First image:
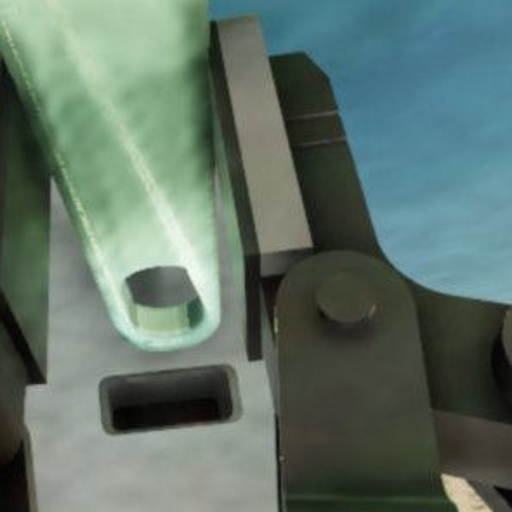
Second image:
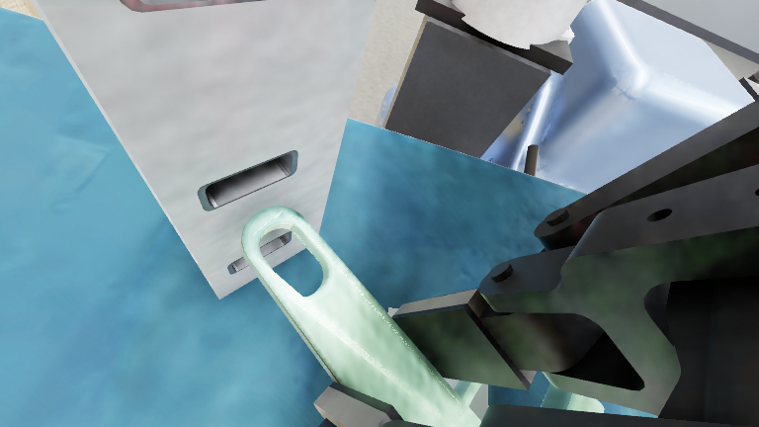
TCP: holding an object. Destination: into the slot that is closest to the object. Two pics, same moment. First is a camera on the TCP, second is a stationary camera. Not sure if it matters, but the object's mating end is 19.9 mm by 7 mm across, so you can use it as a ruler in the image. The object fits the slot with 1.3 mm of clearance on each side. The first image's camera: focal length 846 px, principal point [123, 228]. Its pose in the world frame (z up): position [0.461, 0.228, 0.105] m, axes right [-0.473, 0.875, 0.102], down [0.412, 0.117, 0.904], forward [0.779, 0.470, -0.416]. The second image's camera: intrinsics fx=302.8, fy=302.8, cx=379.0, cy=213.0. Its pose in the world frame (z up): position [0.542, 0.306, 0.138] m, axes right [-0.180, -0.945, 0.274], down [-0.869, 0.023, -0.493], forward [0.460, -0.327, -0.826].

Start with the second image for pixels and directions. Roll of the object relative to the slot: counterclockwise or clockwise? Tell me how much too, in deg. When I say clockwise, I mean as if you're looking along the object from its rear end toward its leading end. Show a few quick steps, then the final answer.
Across its leading end, its midline runs from [240, 223] to [275, 204]
Matched to the slot, that would run from [240, 224] to [275, 204]
So it's rolled about 2° clockwise
Final answer: 2 degrees clockwise
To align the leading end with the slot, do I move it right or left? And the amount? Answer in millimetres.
3.9 mm right
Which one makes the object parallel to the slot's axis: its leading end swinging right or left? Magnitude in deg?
1 degree right
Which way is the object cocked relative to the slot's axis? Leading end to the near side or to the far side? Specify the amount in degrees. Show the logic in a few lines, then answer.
If it were straight, the object would be seen about 63° from end-on
It's seen about 77° from end-on
Its rear end leans 77 - 63 = 14° to the far side, so its leading end points to the near side
Final answer: 14 degrees to the near side
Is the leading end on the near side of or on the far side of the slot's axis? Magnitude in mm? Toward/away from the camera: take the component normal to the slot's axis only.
10.1 mm to the far side
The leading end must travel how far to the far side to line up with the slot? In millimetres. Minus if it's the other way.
-10.1
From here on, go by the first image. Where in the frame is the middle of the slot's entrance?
[169, 399]
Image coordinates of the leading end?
[169, 336]
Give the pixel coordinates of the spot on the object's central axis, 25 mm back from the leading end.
[156, 258]
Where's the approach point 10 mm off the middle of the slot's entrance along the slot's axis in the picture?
[171, 385]
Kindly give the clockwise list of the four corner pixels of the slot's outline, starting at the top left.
[106, 380], [226, 367], [234, 418], [111, 431]
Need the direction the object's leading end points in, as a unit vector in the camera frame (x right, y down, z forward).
[0.13, 0.60, 0.79]
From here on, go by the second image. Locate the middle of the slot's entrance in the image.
[253, 179]
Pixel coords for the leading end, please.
[258, 213]
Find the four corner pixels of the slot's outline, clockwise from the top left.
[203, 187], [293, 151], [291, 174], [211, 209]
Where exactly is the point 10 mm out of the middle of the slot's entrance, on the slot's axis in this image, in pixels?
[274, 209]
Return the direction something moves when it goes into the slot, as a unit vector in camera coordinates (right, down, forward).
[-0.63, -0.74, 0.24]
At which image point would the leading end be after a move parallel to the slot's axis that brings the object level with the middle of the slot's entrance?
[251, 204]
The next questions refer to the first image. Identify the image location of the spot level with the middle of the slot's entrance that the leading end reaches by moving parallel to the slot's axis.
[169, 341]
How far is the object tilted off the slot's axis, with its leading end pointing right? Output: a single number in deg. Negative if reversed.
7
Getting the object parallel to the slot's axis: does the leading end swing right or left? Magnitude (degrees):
7 degrees left
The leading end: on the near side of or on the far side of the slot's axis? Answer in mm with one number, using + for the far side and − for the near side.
10.8
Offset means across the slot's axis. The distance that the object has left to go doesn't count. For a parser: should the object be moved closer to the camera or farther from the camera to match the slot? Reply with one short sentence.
It should be moved closer to the camera.
